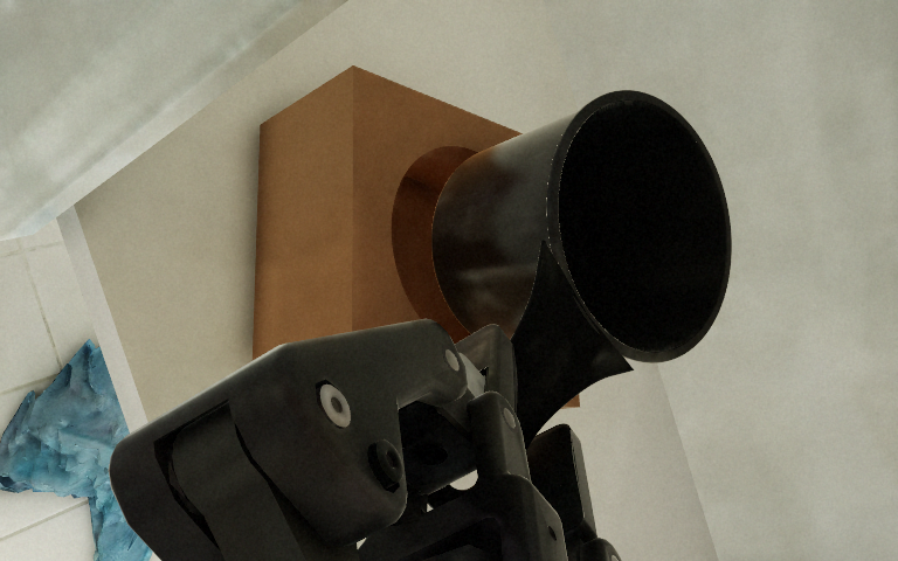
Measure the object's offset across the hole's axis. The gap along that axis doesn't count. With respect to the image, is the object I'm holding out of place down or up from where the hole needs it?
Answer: down
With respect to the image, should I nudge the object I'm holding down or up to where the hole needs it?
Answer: up
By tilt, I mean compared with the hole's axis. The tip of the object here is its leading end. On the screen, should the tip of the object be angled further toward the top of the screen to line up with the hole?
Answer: No
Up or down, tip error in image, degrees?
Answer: Up 3.7°
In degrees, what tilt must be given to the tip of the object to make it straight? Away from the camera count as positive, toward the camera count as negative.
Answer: -9.0°
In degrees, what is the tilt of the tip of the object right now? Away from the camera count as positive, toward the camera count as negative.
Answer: +9.0°
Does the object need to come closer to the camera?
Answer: Yes.
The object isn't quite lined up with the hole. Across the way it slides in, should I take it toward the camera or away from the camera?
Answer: toward
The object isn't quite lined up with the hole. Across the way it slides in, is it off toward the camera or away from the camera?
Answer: away
